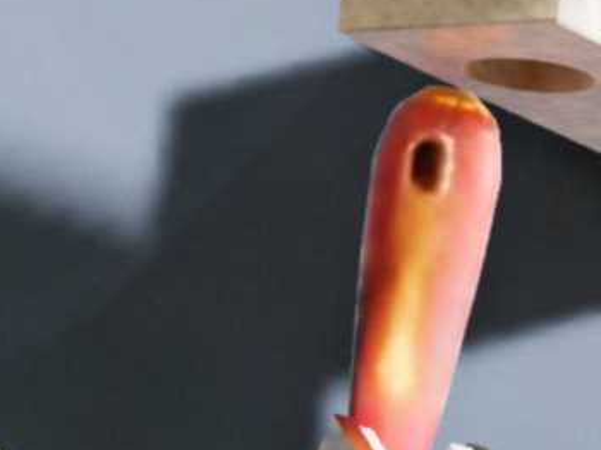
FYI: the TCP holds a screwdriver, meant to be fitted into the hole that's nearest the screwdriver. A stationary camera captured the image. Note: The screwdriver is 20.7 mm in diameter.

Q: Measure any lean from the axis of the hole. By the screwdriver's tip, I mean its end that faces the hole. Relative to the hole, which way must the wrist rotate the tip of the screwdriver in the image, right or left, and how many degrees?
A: Left, 3 degrees
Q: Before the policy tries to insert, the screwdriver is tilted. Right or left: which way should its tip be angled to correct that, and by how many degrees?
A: Left, 3 degrees
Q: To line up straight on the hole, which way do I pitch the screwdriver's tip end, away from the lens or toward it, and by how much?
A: Away from the lens, 5°
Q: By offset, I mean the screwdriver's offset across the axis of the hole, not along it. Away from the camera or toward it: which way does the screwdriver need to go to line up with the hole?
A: away
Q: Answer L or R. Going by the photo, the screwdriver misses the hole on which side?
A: L
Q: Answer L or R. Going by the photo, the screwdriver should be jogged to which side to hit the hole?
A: R
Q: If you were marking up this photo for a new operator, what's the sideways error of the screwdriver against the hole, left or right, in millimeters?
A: Left, 12.2 mm
